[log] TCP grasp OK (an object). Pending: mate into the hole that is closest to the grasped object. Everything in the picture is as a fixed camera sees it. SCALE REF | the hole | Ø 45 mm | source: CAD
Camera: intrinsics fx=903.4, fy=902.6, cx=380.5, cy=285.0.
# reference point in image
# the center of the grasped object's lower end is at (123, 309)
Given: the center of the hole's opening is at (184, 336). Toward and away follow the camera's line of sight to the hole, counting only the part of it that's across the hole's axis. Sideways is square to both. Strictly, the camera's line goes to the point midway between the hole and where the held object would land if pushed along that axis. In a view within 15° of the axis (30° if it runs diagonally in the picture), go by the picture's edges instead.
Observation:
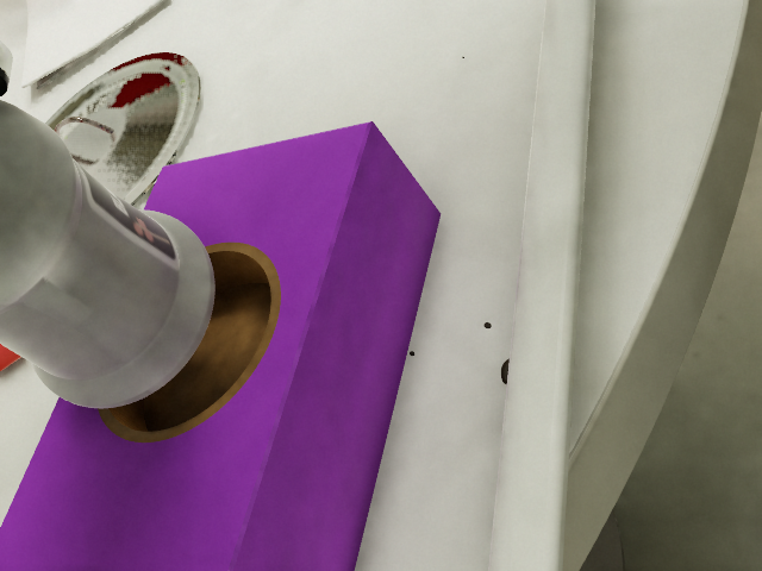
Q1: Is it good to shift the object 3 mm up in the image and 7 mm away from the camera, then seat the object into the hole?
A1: Not yet. That move goes the wrong way. Tilt the object's tail end 3.1° up in the image and 17.5° away from the camera, pivoting on its leading end. Move the object 3 mm up in the image and 7 mm towards the camera. Then slide it straight in.
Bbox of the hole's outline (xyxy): [103, 251, 270, 431]
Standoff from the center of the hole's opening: 12 mm
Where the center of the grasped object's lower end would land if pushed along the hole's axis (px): (159, 336)
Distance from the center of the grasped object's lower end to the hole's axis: 8 mm
